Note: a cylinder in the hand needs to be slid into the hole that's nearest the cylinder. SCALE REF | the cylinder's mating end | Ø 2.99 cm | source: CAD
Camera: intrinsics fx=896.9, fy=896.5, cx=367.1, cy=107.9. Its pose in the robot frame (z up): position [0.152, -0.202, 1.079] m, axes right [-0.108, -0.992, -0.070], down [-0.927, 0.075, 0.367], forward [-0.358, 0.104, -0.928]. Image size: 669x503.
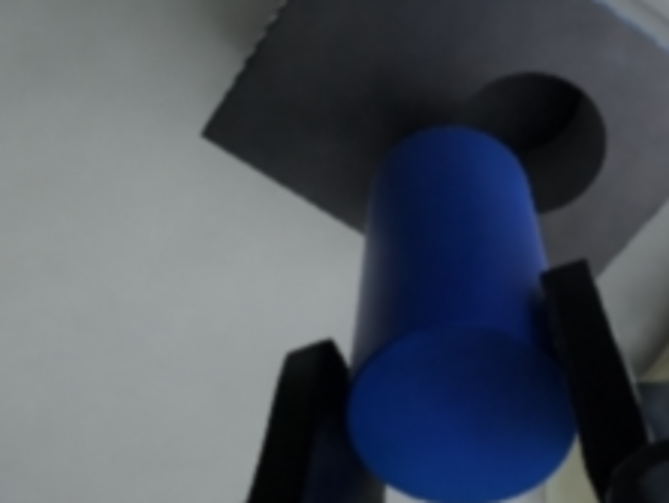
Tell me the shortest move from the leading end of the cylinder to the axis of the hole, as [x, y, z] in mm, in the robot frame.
[4.5, -15.8, 0.0]

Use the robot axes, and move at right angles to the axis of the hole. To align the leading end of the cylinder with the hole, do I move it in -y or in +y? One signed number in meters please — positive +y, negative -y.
-0.0158

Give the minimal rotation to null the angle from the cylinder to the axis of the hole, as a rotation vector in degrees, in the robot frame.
[0, 1, 0]

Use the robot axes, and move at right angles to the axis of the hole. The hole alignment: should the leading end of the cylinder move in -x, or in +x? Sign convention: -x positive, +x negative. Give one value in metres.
-0.0045

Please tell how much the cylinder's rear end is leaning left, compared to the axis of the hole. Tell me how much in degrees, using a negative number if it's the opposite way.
0

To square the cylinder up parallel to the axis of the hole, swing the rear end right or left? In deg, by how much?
0°

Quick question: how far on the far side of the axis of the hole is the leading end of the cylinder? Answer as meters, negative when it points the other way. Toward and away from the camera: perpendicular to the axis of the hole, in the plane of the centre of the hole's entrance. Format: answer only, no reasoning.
0.0036

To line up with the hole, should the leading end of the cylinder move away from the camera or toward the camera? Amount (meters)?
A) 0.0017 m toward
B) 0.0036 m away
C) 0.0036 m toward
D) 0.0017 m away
C

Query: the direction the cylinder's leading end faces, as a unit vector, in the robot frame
[0.03, 0.01, -1.00]

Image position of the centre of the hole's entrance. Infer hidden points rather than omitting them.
(527, 146)

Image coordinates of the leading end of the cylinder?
(449, 198)

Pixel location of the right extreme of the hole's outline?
(606, 136)

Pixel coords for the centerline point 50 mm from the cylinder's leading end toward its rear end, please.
(457, 374)

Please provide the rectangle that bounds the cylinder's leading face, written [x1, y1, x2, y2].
[370, 126, 528, 265]

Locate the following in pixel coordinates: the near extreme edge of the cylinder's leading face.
(438, 126)

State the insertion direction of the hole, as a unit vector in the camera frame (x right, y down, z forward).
[0.07, -0.37, 0.93]

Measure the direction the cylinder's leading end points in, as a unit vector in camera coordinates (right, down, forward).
[0.06, -0.39, 0.92]

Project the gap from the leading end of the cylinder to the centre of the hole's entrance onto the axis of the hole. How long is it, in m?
0.0110 m

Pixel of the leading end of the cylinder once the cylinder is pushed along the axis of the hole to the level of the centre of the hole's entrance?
(448, 172)
